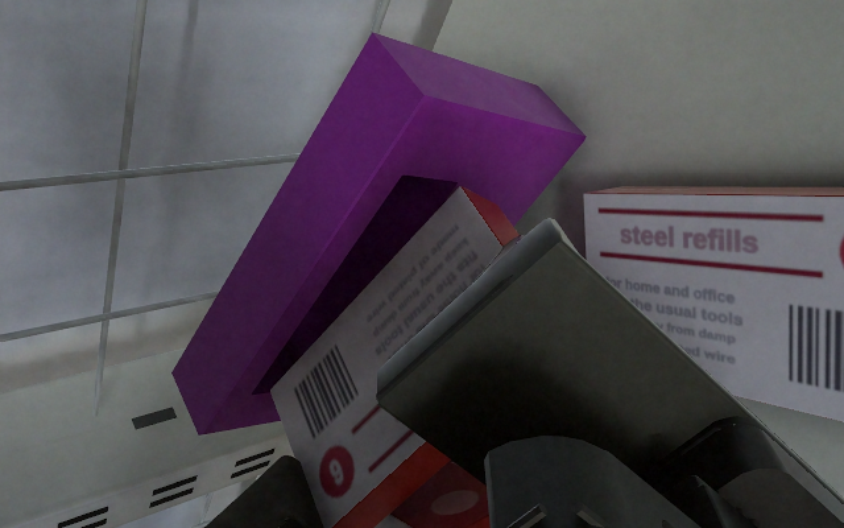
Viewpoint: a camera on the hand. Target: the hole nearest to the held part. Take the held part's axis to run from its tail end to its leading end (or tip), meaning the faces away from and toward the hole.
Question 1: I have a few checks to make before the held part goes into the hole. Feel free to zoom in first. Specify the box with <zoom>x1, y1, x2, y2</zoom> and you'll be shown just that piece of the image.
<zoom>230, 90, 620, 480</zoom>
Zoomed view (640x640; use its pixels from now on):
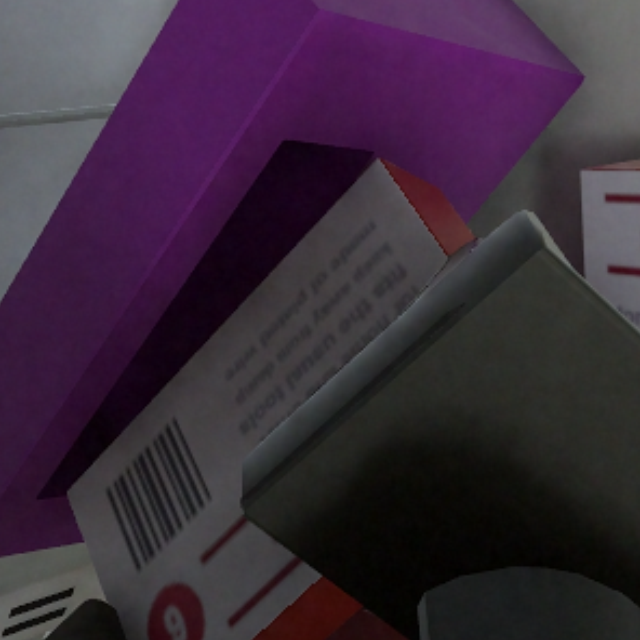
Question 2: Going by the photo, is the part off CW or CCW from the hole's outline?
It's off 10° CW.
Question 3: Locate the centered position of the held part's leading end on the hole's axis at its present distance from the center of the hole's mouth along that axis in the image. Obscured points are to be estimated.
(210, 364)
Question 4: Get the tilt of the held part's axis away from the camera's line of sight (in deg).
55
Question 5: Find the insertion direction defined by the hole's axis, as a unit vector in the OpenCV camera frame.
[-0.50, -0.72, 0.48]
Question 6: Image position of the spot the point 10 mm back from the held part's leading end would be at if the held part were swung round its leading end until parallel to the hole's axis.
(280, 403)
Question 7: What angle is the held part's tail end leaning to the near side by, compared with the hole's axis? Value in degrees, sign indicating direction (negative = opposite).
7
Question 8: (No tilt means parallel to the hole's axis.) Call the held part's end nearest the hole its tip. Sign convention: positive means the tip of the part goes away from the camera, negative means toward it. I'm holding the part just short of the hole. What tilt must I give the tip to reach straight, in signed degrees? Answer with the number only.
-7
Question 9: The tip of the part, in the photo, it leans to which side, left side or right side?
right
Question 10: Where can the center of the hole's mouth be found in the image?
(193, 337)
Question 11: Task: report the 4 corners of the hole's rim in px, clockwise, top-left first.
(283, 139), (375, 151), (125, 487), (34, 500)
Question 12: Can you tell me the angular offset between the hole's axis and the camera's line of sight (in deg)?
60
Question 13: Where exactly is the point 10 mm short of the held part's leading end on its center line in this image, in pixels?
(273, 402)
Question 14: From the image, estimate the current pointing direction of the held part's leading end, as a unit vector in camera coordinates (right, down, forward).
[-0.41, -0.70, 0.58]
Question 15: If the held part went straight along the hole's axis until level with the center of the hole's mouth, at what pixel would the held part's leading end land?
(226, 318)
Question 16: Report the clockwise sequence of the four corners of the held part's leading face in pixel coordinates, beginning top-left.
(377, 155), (439, 186), (134, 501), (64, 492)
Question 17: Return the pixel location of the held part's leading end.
(244, 345)
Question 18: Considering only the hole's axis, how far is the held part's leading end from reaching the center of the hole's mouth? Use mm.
4.9 mm
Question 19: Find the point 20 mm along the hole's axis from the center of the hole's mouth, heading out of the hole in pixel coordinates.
(265, 454)
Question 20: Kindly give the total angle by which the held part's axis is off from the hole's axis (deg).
8
